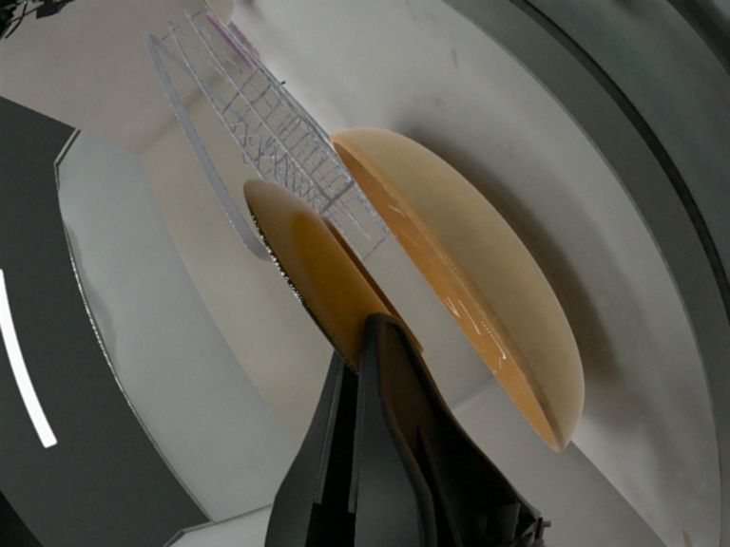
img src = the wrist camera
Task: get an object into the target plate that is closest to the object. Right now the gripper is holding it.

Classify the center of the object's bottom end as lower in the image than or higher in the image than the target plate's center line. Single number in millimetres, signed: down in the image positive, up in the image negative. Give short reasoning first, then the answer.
Leading end at (374, 282), target plate at (443, 294)
Gap along the axis ≈ 24.8 mm
Pushed straight in, it lands at (415, 252)
Its miss has a component of 50.7 px up in the image
Scale that way ≈ 1.95 px/mm
Offset = 50.7 / 1.95 = 26.0 mm
Final answer: -26.0

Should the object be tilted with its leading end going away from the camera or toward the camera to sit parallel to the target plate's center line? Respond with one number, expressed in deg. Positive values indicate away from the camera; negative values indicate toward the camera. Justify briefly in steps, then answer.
If it were straight, the object would be seen about 96° from end-on
It's seen about 89° from end-on
Its tail end leans 96 - 89 = 7° toward the camera, so its leading end points away from the camera
Final answer: -7

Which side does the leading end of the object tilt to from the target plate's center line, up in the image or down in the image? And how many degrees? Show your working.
Leading end at (374, 282)
20 mm back along its center line: (342, 306)
If it were straight, that would be at (342, 305)
The difference has a component of 0.4 px down in the image
At about 1.99 px/mm, that's 0.4 / 1.99 = 0.2 mm
Its tail end leans asin(0.2 / 20) = 1° that way, so its leading end points up in the image
Final answer: 1 degree up

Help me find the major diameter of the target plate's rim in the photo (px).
376

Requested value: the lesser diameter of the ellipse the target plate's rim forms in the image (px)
26

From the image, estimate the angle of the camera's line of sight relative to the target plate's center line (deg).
87

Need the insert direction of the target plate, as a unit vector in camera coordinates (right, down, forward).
[0.80, -0.59, -0.11]
